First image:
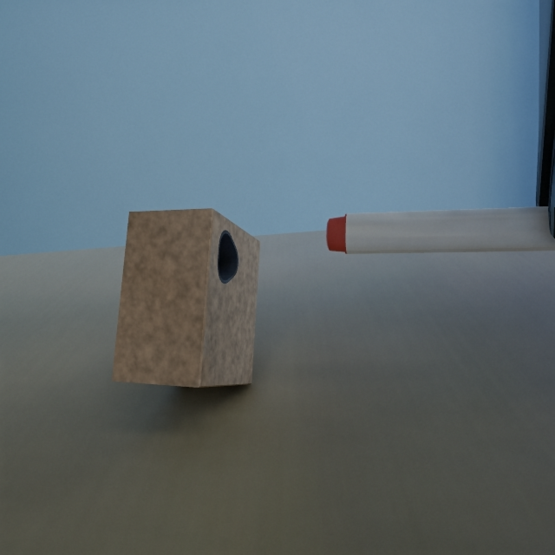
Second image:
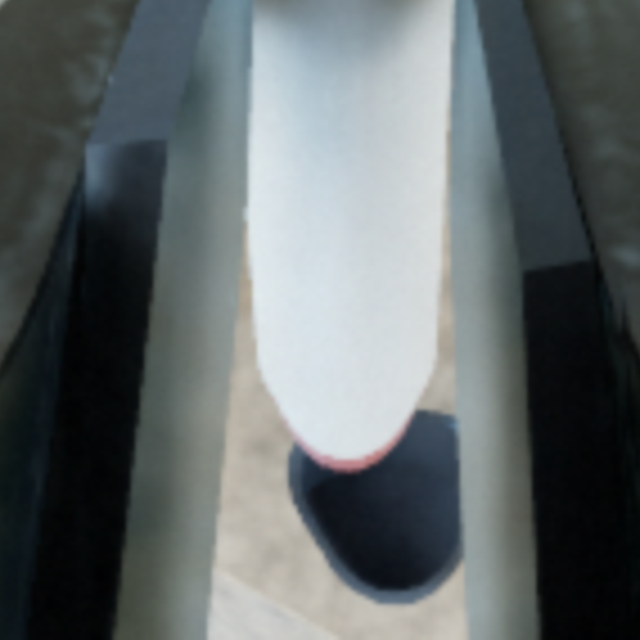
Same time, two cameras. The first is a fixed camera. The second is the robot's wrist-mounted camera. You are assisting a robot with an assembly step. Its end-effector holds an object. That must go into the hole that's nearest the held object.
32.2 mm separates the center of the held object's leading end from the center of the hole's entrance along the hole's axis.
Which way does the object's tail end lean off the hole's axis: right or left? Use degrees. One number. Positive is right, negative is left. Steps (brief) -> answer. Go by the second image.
Leading end at (347, 404)
50 mm back along its center line: (342, 53)
If it were straight, that would be at (389, 63)
The difference has a component of 48.2 px left
At about 17.66 px/mm, that's 48.2 / 17.66 = 2.7 mm
Its tail end leans asin(2.7 / 50) = 3° that way, so its leading end points right
=> -3
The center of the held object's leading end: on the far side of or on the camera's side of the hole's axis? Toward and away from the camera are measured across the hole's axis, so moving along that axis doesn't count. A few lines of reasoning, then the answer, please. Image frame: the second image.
The second image: leading end at (347, 404), hole at (392, 495)
The first image: leading end at (328, 235), hole at (227, 258)
Let g be the gap along the axis, d the offset away from the second image's camera, and s the offset to the right in the second image
s ≈ -4.4 mm
In the second image it looks 5.7 mm out along the axis: 0.35 g + 0.93 d + 0.02 s = 5.7
In the first image it looks 30.9 mm out along the axis: 0.92 g + 0.06 d - 0.39 s = 30.9
Solving: g = 32.1 mm, d = -5.9 mm
=> camera's side
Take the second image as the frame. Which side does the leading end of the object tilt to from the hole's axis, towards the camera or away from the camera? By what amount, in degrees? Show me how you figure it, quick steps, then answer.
If it were straight, the object would be seen about 22° from end-on
It's seen about 23° from end-on
Its tail end leans 23 - 22 = 1° away from the camera, so its leading end points towards the camera
=> 1° towards
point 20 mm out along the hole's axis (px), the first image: (287, 257)
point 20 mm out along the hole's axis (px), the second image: (408, 400)
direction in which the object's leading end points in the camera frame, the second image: [0.00, 0.56, 0.83]
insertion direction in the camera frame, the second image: [-0.06, 0.55, 0.83]
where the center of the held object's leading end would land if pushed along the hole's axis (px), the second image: (328, 558)
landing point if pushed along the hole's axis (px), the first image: (231, 237)
